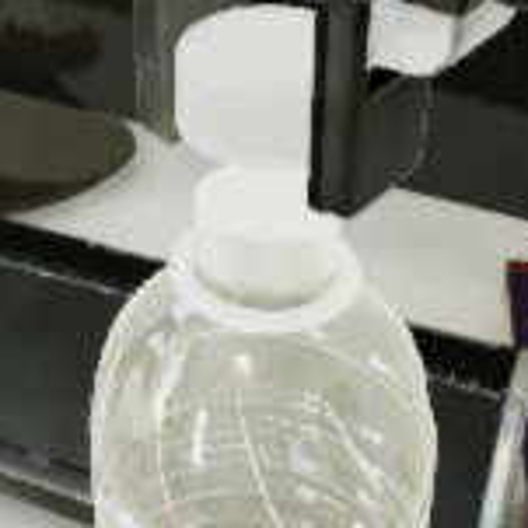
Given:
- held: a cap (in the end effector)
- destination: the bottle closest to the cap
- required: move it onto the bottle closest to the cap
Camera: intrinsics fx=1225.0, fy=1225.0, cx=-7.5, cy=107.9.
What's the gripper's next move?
Shift the cap 2 mm away from the camera. Then guide it straight on.
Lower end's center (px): [268, 120]
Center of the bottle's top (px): [266, 198]
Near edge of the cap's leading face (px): [266, 172]
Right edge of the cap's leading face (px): [365, 123]
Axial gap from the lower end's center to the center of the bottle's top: 17 mm
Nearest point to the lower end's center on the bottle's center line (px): [269, 112]
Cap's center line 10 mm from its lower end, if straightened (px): [270, 64]
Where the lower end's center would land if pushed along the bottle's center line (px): [265, 206]
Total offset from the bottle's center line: 2 mm
